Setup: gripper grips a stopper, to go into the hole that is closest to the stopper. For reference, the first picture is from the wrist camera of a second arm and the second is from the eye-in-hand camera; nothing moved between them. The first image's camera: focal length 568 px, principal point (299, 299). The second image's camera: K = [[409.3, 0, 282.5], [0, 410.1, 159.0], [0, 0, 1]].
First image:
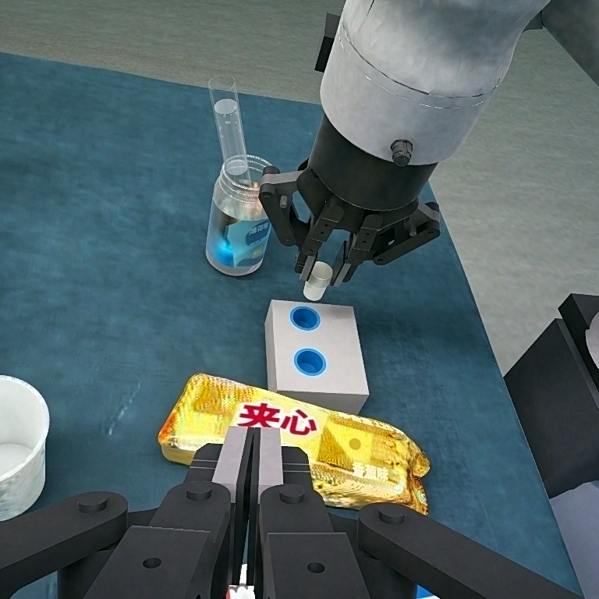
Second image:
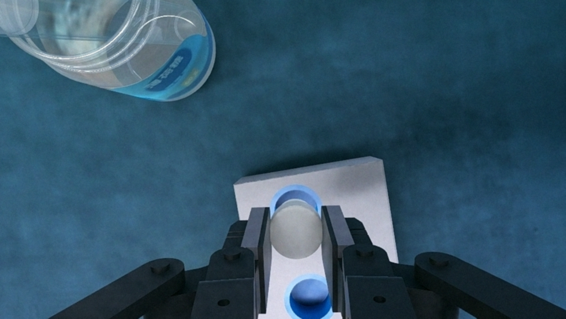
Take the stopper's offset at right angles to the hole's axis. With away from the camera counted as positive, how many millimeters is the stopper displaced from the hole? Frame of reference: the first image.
3.1 mm
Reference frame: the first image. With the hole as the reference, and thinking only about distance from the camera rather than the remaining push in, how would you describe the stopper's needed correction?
Closer to the camera
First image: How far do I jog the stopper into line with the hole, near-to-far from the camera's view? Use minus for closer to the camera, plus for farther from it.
-3.1 mm
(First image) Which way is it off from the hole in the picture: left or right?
Left
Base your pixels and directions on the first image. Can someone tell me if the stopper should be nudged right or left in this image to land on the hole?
It should be nudged right.
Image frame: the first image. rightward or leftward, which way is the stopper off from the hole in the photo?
leftward
